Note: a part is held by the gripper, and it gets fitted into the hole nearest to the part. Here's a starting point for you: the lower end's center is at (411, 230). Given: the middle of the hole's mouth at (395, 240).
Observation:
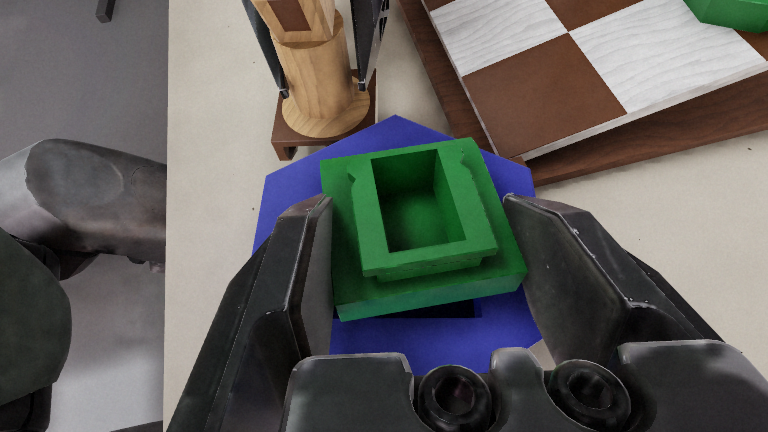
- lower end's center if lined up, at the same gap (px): (395, 231)
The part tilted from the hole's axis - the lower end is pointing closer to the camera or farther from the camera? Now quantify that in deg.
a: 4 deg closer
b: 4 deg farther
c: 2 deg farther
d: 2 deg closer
a
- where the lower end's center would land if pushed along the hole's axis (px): (411, 240)
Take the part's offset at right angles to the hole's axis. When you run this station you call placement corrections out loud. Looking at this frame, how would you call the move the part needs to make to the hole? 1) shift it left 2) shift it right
1
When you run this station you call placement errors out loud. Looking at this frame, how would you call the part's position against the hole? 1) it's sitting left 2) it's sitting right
2
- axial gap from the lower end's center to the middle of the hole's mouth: 7 mm
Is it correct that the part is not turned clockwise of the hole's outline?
Yes
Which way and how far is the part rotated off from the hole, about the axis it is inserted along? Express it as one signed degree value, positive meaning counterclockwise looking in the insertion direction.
+10°
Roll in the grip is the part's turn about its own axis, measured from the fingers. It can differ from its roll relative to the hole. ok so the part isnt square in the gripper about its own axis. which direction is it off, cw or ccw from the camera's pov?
ccw
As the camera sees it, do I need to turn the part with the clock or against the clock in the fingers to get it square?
with
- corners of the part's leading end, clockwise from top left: (325, 181), (467, 158), (516, 291), (341, 322)
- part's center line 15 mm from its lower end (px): (412, 200)
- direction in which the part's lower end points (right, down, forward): [0.04, 0.54, 0.84]
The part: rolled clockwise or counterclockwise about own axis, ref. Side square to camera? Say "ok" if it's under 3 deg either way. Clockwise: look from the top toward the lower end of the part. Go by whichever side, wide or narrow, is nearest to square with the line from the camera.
counterclockwise
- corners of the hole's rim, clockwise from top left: (325, 178), (466, 174), (482, 317), (312, 318)
